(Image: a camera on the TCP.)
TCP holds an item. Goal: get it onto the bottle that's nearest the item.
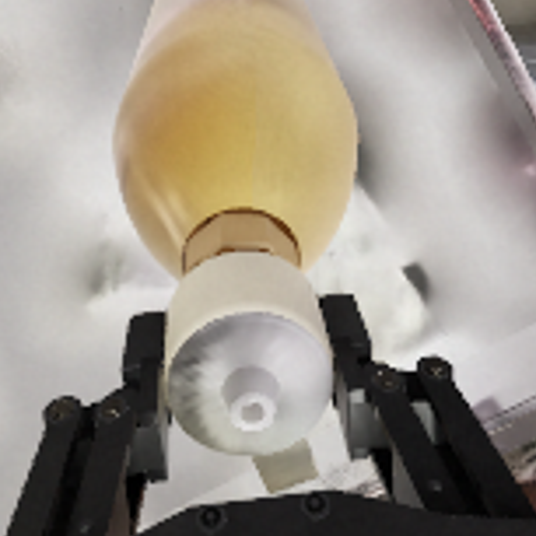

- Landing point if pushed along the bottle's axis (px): (241,285)

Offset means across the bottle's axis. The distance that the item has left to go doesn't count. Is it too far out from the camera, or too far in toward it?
Too far in toward the camera, 1.9 mm.

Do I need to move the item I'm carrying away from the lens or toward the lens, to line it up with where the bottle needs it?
I need to move it away from the lens.
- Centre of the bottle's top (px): (242,291)

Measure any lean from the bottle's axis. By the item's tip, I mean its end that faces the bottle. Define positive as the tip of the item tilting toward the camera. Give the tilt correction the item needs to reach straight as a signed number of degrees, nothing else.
5
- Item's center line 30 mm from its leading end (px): (251,408)
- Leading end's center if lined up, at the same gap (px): (244,324)
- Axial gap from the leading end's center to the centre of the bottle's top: 12.5 mm
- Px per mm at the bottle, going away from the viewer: 3.3

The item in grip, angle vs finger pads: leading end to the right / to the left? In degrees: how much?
Right, 1°
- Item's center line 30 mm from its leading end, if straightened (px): (251,419)
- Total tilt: 5°
